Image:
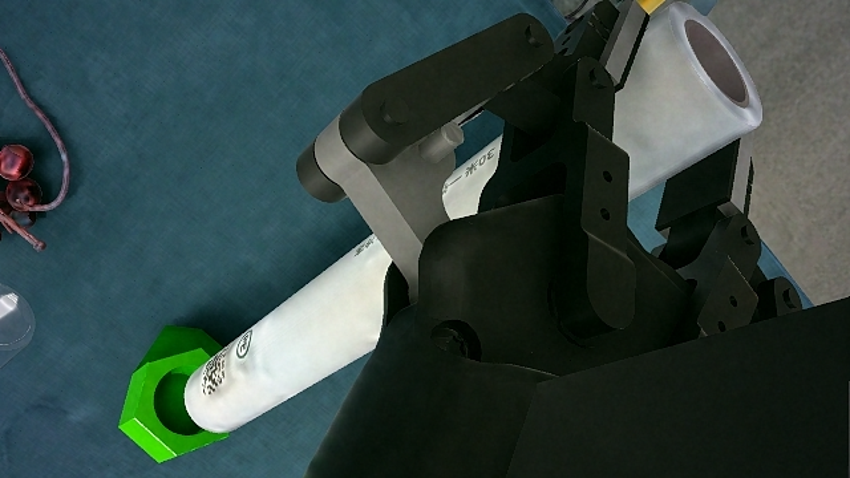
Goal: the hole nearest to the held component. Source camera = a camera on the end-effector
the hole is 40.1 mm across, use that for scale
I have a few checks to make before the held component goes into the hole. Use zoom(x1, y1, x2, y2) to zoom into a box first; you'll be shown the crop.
zoom(50, 178, 350, 478)
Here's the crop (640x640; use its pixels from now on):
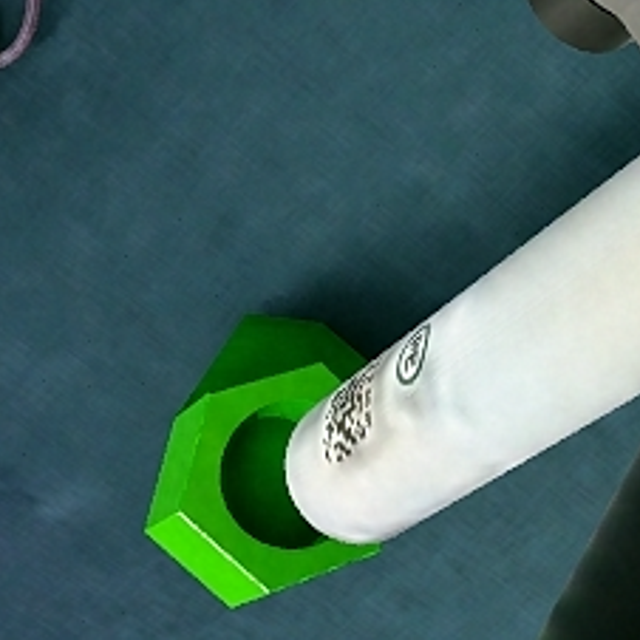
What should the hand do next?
Tilt the held component's tail end 4° down in the image and 7° toward the camera, pivoting on its leading end. Shift the held component 7 mm up in the image and 2 mm toward the camera. Then push it straight in.
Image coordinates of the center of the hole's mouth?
[296, 473]
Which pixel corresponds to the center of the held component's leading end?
[358, 468]
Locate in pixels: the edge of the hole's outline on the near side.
[227, 508]
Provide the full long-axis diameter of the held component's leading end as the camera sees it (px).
152 px
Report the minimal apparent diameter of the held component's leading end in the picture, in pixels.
142 px
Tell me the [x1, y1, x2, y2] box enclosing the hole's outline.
[219, 399, 368, 549]
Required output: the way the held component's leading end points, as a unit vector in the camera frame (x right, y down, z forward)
[-0.62, 0.43, 0.66]
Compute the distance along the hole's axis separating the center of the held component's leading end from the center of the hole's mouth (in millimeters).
34 mm
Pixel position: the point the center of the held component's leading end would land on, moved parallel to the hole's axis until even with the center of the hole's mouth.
[314, 490]
